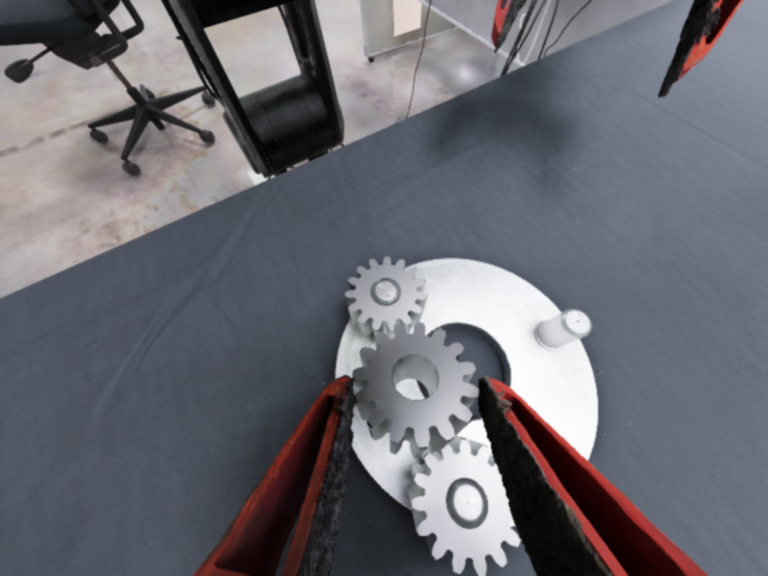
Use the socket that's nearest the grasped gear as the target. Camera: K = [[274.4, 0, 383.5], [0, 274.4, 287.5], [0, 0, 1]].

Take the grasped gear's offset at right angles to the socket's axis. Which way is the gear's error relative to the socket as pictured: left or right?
Left
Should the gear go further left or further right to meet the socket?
right
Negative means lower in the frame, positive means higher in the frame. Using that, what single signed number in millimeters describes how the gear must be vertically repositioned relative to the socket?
+16.3 mm
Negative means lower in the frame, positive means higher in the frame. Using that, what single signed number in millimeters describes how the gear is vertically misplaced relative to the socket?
-16.3 mm
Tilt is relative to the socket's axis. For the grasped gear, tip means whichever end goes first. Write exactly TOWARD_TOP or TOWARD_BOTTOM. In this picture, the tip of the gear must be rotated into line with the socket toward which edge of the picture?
TOWARD_TOP
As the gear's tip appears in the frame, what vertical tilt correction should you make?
Tip tilted up
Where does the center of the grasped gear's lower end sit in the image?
(410, 397)
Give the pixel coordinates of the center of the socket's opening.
(462, 368)
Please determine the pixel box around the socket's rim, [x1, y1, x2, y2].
[414, 323, 509, 420]
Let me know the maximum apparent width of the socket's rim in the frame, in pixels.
102
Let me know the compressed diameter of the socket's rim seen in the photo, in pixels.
90
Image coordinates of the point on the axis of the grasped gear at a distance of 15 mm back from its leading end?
(413, 385)
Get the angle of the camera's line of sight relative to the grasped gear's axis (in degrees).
16
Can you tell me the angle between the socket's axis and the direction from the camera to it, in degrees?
16
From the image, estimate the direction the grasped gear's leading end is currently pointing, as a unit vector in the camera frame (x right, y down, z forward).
[0.02, 0.60, 0.80]
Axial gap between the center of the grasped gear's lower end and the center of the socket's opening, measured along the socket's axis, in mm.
32.1 mm
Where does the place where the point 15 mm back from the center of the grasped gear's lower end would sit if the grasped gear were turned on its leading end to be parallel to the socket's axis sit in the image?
(413, 395)
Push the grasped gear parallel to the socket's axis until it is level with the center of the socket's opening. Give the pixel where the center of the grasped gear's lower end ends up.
(406, 400)
